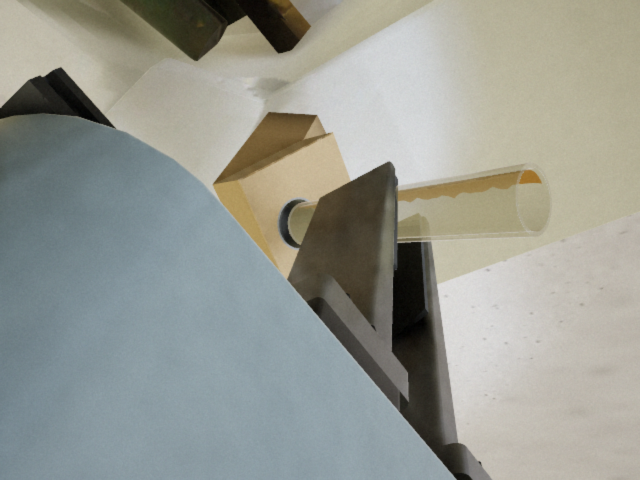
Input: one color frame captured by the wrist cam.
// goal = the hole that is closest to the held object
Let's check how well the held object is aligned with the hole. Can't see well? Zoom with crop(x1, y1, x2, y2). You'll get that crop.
crop(200, 80, 430, 310)
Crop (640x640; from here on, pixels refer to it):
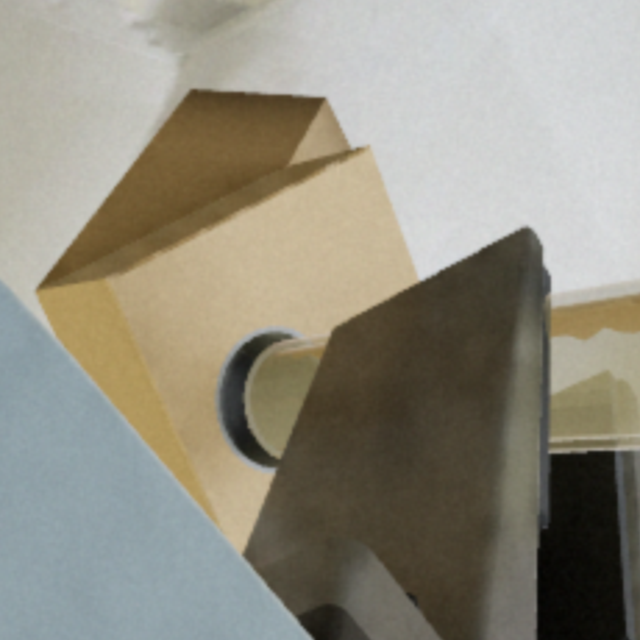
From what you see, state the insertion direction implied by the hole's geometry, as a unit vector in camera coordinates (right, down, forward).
[-0.62, -0.03, 0.79]
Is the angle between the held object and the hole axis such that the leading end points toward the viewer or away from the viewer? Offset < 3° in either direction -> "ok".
ok
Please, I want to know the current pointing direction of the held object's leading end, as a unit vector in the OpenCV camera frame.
[-0.61, 0.04, 0.79]
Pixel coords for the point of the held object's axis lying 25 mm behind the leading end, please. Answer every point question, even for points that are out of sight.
(399, 390)
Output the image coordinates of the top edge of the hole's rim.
(277, 331)
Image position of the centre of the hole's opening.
(277, 400)
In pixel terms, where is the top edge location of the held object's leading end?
(292, 340)
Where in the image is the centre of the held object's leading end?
(294, 401)
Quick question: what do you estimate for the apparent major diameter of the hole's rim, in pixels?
137 px
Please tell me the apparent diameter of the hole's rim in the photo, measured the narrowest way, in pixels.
111 px
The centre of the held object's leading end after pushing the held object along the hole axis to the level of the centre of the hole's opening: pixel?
(260, 401)
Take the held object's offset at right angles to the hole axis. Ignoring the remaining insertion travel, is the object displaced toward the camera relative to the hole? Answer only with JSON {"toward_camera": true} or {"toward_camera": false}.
{"toward_camera": true}
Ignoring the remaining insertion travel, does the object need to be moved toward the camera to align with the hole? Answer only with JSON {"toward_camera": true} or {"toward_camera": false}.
{"toward_camera": false}
